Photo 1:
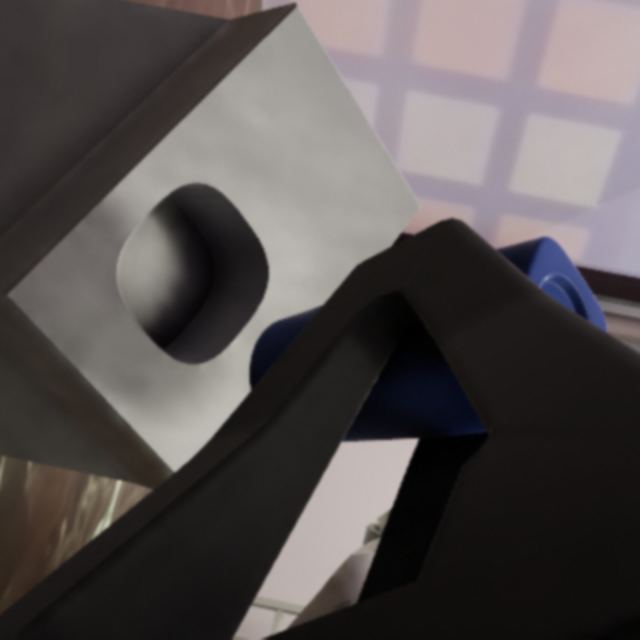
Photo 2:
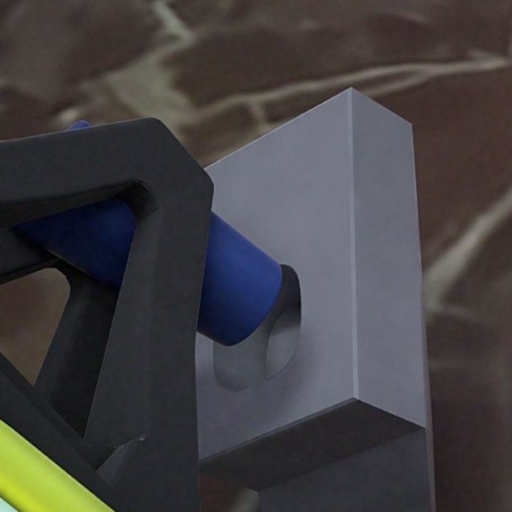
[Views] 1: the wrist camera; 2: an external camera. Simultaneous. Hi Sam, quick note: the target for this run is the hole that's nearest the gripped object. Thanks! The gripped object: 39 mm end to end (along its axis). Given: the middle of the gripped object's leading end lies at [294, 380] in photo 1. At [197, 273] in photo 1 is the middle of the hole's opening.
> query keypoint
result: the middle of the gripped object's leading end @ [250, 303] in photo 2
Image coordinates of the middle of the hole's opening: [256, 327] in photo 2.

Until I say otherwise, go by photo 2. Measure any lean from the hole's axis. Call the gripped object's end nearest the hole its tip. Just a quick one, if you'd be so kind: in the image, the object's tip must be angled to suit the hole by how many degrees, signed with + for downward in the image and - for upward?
-7°
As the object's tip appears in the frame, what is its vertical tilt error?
Tip tilted down
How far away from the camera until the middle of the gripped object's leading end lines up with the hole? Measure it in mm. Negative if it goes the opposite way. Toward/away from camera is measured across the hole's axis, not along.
+13.9
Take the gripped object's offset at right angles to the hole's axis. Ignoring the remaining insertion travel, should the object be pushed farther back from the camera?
Yes.
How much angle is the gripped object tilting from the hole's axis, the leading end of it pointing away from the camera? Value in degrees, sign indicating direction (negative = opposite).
-12
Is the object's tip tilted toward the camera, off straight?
Yes.
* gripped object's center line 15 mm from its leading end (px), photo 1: [385, 362]
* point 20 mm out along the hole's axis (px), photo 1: [295, 277]
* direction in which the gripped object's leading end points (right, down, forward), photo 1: [-0.76, 0.22, 0.61]
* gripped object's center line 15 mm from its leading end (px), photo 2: [175, 256]
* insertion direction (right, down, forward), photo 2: [0.65, 0.36, 0.67]
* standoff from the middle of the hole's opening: 14.0 mm
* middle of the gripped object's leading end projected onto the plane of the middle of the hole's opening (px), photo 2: [311, 331]
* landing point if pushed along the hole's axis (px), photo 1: [228, 371]
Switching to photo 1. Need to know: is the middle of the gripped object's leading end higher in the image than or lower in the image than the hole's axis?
lower
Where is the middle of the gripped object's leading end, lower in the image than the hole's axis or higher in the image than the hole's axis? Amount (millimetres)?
12.6 mm lower
